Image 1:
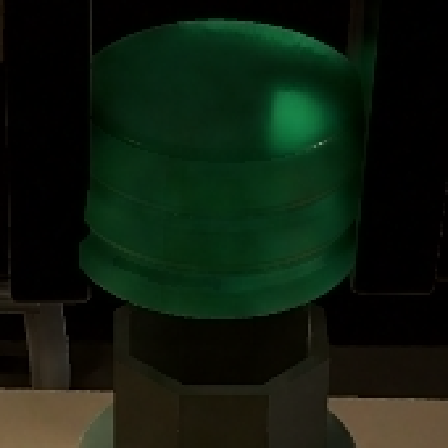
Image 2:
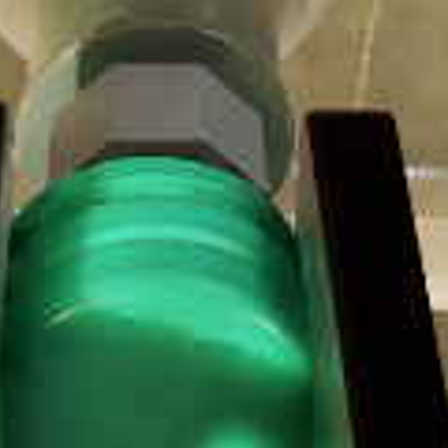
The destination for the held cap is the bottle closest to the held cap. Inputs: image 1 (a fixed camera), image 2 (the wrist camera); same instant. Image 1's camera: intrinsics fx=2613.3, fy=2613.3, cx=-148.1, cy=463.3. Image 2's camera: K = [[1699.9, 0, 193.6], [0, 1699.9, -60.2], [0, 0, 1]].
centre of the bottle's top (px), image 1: [219, 334]
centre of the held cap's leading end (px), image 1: [213, 240]
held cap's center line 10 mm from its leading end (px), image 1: [218, 140]
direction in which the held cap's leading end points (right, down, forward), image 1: [0.04, 0.80, 0.60]
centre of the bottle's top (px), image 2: [156, 233]
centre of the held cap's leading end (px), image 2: [148, 284]
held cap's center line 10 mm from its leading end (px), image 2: [151, 370]
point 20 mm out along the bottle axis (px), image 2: [158, 397]
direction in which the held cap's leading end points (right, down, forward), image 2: [-0.05, -0.47, 0.88]
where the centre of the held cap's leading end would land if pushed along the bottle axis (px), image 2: [148, 218]
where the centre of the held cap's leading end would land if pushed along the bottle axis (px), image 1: [211, 324]
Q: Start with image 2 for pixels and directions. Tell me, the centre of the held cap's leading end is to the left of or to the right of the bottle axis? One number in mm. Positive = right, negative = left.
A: -0.7
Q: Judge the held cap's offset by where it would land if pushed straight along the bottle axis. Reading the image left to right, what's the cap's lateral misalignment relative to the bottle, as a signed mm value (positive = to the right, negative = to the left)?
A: -0.7 mm
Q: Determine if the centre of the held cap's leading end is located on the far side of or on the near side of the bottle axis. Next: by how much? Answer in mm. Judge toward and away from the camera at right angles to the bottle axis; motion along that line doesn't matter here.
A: near side, 1.6 mm
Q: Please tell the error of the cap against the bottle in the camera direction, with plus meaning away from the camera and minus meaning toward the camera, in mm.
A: -1.6 mm
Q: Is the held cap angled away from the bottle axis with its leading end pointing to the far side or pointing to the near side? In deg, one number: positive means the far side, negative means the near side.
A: -1
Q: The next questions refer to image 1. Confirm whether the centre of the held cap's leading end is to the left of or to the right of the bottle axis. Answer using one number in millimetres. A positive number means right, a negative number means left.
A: -0.8
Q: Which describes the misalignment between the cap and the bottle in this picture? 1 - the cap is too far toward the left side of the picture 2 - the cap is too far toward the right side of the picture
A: 1
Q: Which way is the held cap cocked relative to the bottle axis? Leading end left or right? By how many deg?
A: left, 1°
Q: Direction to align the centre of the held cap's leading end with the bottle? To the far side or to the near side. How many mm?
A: near side, 1.6 mm
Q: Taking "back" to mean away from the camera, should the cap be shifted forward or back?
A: forward
